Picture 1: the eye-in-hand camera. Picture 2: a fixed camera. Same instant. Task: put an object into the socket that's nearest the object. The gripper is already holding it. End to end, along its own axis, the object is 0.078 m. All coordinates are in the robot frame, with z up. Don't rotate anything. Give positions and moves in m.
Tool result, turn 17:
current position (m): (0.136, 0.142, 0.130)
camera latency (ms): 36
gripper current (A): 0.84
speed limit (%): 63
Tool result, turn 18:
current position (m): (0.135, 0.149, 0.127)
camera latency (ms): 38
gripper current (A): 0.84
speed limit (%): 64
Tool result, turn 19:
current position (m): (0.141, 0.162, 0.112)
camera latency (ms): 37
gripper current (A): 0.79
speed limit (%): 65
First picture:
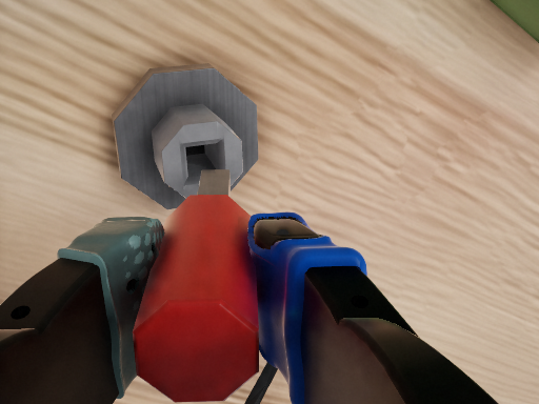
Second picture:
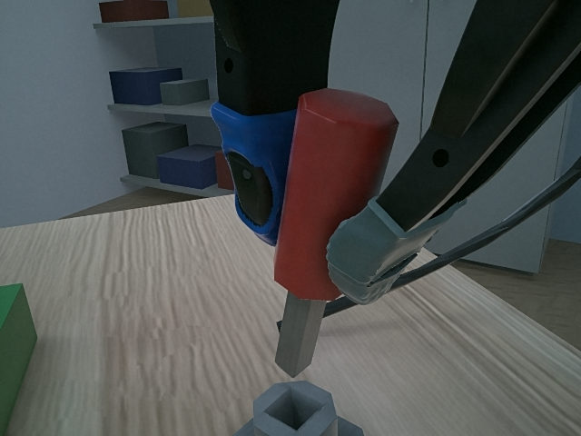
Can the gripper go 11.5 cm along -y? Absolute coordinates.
(0.141, 0.047, 0.112)
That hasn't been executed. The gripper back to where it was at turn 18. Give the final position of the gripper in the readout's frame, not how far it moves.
(0.135, 0.149, 0.127)
